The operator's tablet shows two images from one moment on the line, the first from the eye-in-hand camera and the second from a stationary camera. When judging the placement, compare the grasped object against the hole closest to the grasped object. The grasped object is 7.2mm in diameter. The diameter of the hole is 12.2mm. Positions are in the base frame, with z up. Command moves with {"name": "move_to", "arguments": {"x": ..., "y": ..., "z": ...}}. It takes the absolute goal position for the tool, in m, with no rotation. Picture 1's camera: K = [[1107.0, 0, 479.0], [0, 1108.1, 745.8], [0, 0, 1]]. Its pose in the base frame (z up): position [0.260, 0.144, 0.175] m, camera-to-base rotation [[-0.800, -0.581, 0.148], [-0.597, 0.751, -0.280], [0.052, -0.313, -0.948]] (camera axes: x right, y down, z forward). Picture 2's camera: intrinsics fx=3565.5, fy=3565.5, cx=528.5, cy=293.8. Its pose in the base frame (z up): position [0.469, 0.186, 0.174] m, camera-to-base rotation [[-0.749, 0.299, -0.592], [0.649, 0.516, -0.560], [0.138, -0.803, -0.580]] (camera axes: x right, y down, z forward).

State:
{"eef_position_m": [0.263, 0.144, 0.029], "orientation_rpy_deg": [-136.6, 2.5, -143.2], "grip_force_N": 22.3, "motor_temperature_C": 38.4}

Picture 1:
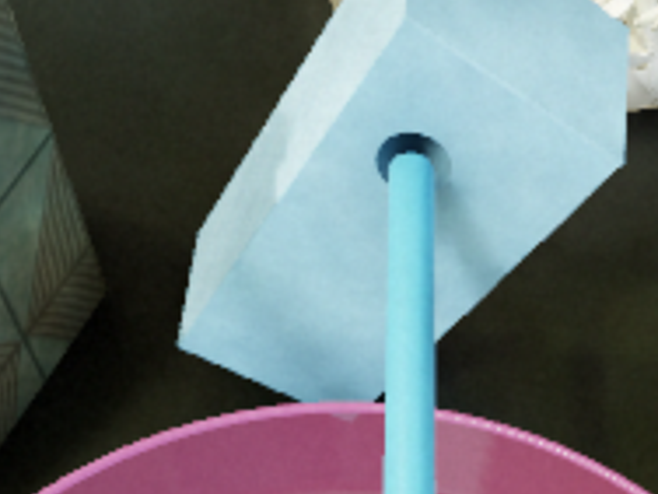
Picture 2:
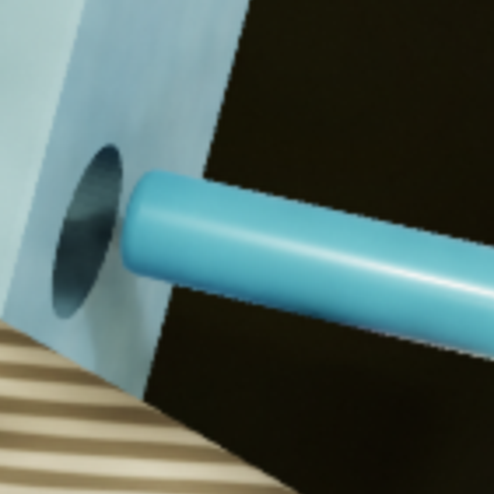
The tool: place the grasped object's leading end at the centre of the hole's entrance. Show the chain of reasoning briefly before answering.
Now at [0.263, 0.144, 0.029]
Move by [0.002, -0.003, -0.002]
x: 0.263 + 0.002 = 0.265
y: 0.144 - 0.003 = 0.141
z: 0.029 - 0.002 = 0.027
So: {"name": "move_to", "arguments": {"x": 0.265, "y": 0.141, "z": 0.027}}

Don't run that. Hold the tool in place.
{"name": "move_to", "arguments": {"x": 0.263, "y": 0.144, "z": 0.029}}
